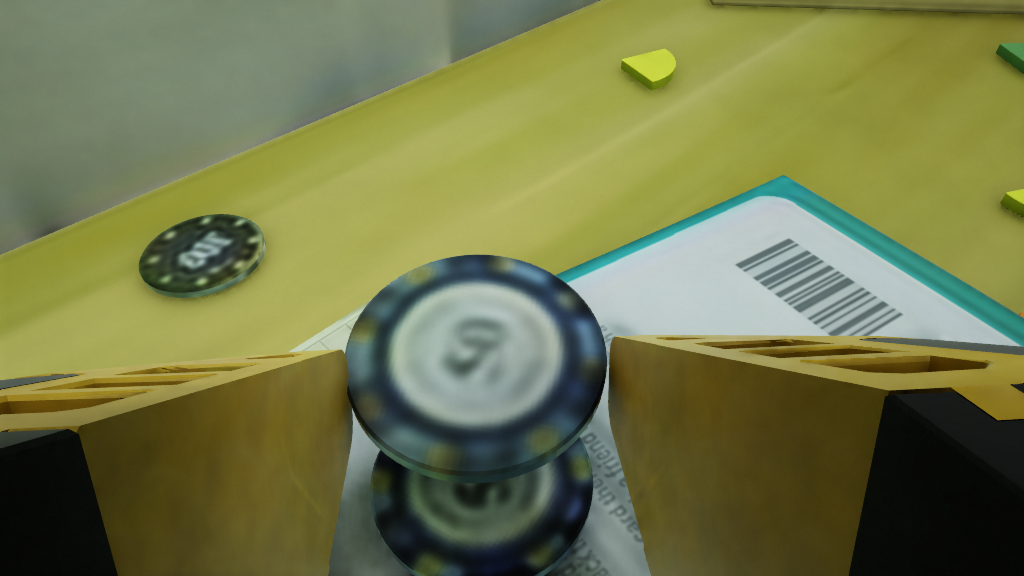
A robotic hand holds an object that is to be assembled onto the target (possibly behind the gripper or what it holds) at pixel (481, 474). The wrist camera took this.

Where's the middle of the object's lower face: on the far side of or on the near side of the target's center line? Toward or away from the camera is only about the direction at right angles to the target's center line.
far side
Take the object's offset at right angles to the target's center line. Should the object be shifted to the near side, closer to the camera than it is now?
Yes
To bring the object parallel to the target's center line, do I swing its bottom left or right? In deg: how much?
1° right
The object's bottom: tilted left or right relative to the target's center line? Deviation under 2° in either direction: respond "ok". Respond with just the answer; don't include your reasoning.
ok
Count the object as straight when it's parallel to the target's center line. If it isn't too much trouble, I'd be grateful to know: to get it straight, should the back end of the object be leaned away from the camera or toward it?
Away
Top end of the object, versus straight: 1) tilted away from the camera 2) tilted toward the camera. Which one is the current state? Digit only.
2
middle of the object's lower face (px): (476, 361)
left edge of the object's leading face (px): (347, 371)
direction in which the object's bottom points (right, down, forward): [-0.01, 0.63, 0.78]
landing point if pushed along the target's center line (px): (483, 453)
